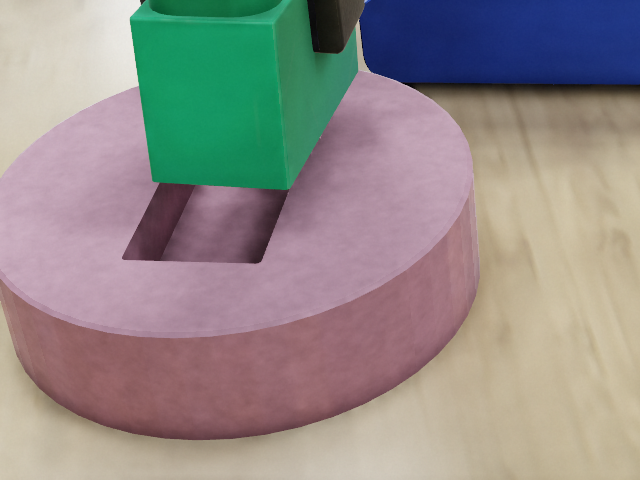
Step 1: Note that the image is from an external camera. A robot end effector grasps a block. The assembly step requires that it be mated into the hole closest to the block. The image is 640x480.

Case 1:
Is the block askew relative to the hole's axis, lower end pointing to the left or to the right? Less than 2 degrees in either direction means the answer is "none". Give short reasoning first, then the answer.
Lower end at [261, 122]
20 mm back along its center line: [253, 41]
If it were straight, that would be at [249, 45]
The difference has a component of 5.1 px to the right
At about 4.5 px/mm, that's 5.1 / 4.5 = 1.1 mm
Its rear end leans asin(1.1 / 20) = 3° that way, so its lower end points to the left
Answer: Left

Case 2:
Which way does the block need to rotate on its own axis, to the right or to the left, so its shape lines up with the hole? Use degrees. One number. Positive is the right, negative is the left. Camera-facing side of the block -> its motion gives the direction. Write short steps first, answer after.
Across its lower end, its midline runs from [197, 119] to [327, 126]
Matched to the hole, that would run from [196, 121] to [327, 124]
So it's rolled about 3° to the left
Answer: 3

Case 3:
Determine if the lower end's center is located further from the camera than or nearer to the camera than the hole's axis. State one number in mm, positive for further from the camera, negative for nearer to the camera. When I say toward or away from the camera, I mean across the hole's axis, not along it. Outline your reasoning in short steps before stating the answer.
Lower end at [261, 122], hole at [226, 180]
Gap along the axis ≈ 12.5 mm
Pushed straight in, it lands at [268, 168]
Its miss has a component of 4.8 px further from the camera
Scale that way ≈ 2.29 px/mm
Offset = 4.8 / 2.29 = 2.1 mm
Answer: 2.1
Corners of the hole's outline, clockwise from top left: [197, 109], [320, 110], [260, 263], [120, 259]
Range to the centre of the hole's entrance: 36.6 cm
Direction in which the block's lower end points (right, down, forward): [0.07, 0.87, 0.49]
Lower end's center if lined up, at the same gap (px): [217, 134]
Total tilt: 6 degrees
